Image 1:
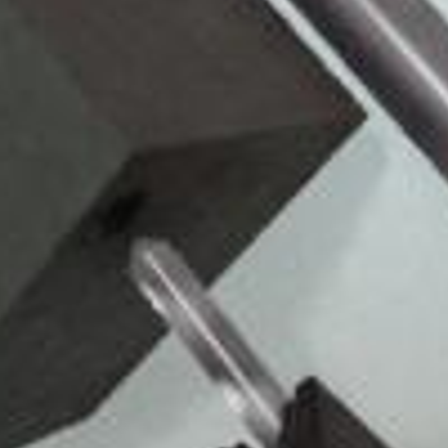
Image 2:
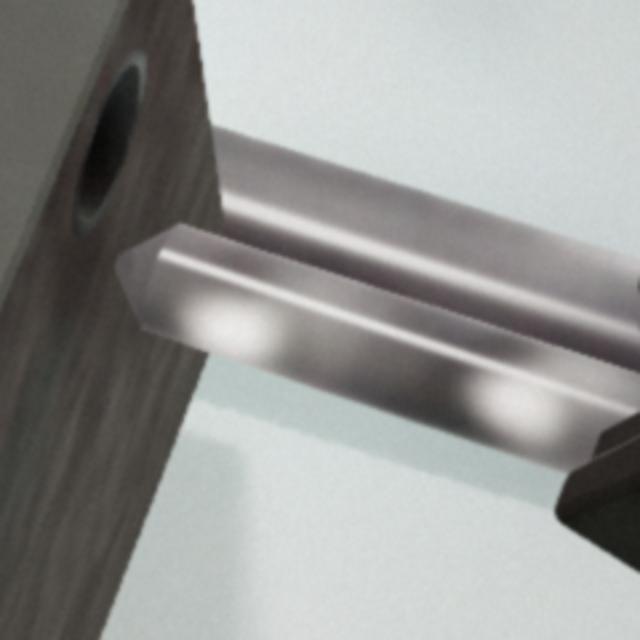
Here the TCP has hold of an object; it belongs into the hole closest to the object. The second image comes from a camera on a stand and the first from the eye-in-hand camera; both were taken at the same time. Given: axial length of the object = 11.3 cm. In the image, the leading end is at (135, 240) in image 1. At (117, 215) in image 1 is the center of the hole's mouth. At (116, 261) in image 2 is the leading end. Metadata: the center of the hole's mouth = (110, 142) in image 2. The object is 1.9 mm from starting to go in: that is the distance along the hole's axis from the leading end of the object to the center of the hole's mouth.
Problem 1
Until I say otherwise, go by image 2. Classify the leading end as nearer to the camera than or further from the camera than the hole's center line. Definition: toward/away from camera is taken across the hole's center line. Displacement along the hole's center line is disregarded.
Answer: Further

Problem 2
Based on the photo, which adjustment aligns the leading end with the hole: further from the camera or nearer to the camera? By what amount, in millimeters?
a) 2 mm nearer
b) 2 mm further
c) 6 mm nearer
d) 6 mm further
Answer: c

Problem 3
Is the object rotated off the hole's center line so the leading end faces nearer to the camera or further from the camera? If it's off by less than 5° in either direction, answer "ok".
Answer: ok

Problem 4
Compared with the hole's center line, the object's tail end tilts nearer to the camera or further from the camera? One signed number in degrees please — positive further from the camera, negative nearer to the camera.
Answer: -1
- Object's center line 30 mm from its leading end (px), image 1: (248, 385)
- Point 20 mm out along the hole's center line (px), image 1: (197, 314)
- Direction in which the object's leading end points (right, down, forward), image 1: [-0.60, -0.78, 0.16]
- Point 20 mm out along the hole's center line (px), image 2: (385, 227)
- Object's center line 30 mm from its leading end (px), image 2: (518, 395)
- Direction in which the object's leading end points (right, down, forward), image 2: [-0.95, -0.31, 0.06]
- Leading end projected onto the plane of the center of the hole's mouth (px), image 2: (91, 253)
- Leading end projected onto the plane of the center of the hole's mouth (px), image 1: (128, 231)
